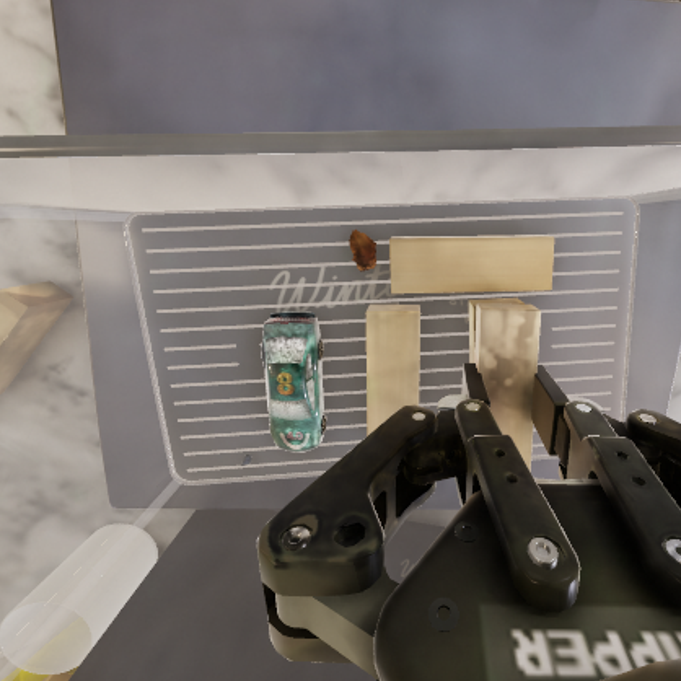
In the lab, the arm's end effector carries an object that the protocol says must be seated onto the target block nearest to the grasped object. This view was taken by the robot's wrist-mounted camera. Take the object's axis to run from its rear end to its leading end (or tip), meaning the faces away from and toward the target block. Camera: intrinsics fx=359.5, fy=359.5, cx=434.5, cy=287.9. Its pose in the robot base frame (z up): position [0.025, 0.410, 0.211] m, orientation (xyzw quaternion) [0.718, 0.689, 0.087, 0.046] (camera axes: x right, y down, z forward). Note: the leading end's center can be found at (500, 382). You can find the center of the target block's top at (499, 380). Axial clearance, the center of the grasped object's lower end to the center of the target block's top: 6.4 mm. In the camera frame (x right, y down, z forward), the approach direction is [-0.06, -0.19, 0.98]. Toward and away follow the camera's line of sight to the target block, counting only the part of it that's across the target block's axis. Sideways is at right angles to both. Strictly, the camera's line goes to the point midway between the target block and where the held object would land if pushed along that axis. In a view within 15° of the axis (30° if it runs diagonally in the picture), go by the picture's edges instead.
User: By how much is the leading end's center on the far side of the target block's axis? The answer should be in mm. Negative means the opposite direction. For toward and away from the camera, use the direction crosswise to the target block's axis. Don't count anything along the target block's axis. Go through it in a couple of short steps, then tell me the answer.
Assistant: Leading end at (500, 382), target block at (499, 380)
Gap along the axis ≈ 6.4 mm
Pushed straight on, it lands at (496, 376)
Its miss has a component of 4.7 px towards the camera
Scale that way ≈ 1.89 px/mm
Offset = 4.7 / 1.89 = 2.5 mm
Answer: -2.5
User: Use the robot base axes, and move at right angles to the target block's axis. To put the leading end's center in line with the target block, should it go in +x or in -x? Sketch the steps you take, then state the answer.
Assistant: Move right ≈ 0.5 mm, along [-0.45, 0.90, 0.00]
Move away from the camera ≈ 2.5 mm, along [0.90, 0.45, 0.00]
x: 0.5 × -0.45 + 2.5 × 0.9 = 2.0 mm
Answer: +x
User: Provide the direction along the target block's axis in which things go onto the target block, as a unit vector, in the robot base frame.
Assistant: [0.00, 0.00, -1.00]
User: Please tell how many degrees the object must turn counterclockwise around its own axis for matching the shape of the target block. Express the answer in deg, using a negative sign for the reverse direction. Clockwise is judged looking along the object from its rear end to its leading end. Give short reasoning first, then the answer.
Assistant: Across its leading end, its midline runs from (473, 381) to (526, 382)
Matched to the target block, that would run from (473, 383) to (526, 381)
So it's rolled about 4° clockwise
Answer: 4
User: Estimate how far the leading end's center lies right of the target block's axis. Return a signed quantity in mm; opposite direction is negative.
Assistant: -0.5
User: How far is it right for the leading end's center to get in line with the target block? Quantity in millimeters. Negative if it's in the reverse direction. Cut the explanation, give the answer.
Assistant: 0.5
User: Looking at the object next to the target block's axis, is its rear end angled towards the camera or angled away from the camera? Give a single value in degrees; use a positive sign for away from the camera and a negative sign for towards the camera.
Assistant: -4
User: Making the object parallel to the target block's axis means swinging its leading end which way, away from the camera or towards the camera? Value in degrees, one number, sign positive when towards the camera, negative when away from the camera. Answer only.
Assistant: 4
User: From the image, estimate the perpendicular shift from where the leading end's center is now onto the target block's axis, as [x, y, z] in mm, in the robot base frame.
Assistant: [2.0, 1.5, 0.0]
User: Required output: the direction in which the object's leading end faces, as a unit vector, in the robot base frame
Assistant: [0.05, 0.04, -1.00]
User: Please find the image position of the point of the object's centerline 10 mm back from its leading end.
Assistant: (504, 391)
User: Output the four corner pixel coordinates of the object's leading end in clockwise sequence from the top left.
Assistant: (476, 302), (531, 304), (522, 456), (470, 456)
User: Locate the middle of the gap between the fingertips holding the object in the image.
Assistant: (501, 383)
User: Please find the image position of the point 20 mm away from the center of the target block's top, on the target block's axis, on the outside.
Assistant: (510, 400)
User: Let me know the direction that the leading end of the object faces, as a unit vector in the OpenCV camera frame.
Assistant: [-0.02, -0.13, 0.99]
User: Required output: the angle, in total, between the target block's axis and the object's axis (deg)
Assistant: 4°
